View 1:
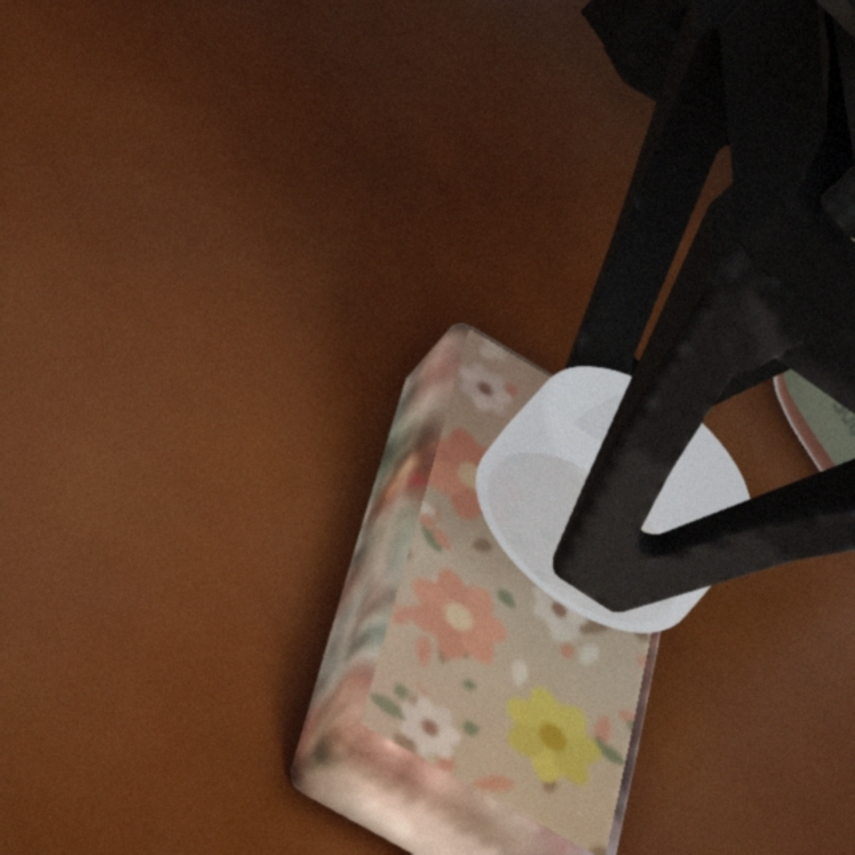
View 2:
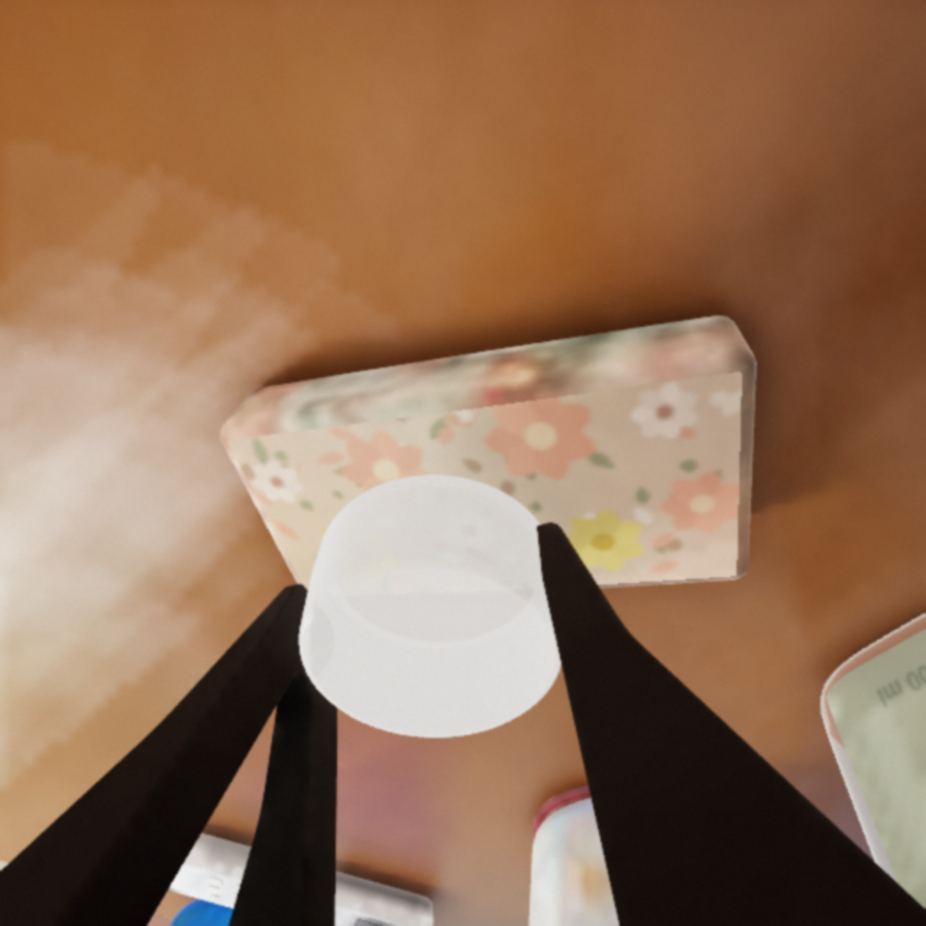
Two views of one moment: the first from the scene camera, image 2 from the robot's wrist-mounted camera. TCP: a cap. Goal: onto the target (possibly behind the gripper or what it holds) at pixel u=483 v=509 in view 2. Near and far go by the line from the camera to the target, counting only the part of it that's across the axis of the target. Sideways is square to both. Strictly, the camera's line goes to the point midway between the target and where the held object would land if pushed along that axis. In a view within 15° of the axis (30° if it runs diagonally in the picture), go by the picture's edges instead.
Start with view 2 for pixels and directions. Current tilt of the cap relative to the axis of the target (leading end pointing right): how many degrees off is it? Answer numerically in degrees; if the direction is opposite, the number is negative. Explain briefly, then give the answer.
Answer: Leading end at [436, 571]
20 mm back along its center line: [431, 656]
If it were straight, that would be at [414, 660]
The difference has a component of 16.0 px right
At about 6.25 px/mm, that's 16.0 / 6.25 = 2.6 mm
Its rear end leans asin(2.6 / 20) = 7° that way, so its leading end points left
So: -7
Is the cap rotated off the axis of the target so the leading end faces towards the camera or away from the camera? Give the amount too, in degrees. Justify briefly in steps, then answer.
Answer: Leading end at [436, 571]
20 mm back along its center line: [431, 656]
If it were straight, that would be at [414, 660]
The difference has a component of 6.1 px towards the camera
At about 3.84 px/mm, that's 6.1 / 3.84 = 1.6 mm
Its rear end leans asin(1.6 / 20) = 5° that way, so its leading end points away from the camera
So: 5° away
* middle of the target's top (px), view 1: [536, 576]
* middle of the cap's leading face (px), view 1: [583, 536]
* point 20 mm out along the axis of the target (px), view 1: [599, 513]
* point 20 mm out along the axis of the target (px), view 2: [470, 578]
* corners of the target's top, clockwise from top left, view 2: [217, 436], [751, 359], [746, 582], [310, 607]
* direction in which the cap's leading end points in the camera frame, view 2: [0.01, -0.53, 0.85]
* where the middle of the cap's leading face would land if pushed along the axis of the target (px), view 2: [453, 506]
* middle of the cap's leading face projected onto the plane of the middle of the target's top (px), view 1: [523, 597]
